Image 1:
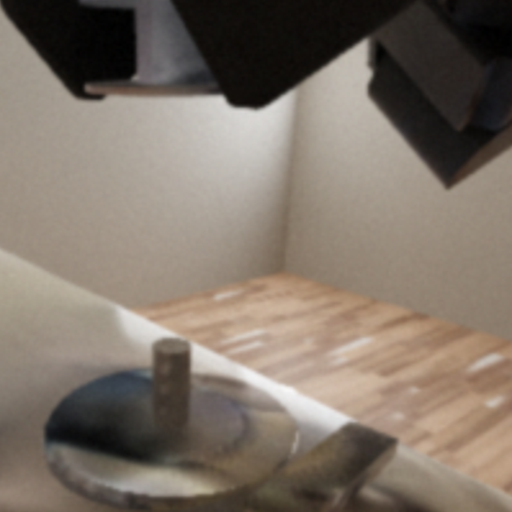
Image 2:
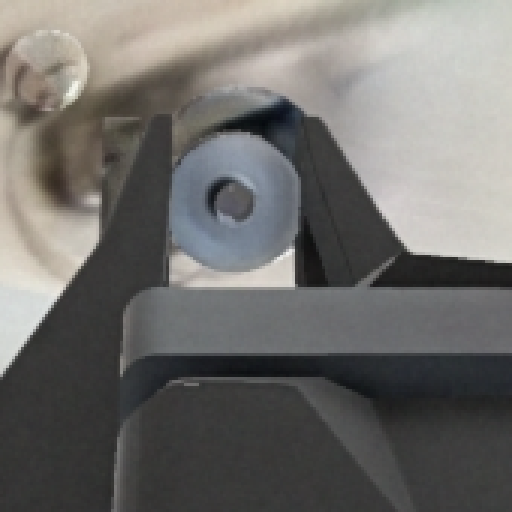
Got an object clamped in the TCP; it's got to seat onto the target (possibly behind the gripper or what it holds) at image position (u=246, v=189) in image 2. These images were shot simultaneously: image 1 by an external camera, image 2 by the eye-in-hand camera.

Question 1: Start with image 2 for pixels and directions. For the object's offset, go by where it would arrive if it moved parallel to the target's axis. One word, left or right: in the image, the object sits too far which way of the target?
left

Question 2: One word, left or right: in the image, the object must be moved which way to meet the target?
right

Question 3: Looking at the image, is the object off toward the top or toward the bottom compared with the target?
It's off toward the top of the image.

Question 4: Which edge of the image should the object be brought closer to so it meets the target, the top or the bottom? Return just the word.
bottom

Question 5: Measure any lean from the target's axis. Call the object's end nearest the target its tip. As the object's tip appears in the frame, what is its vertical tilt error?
Tip tilted down

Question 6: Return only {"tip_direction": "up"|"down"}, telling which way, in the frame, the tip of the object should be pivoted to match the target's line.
{"tip_direction": "up"}

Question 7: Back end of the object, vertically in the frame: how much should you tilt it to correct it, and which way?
3°, down
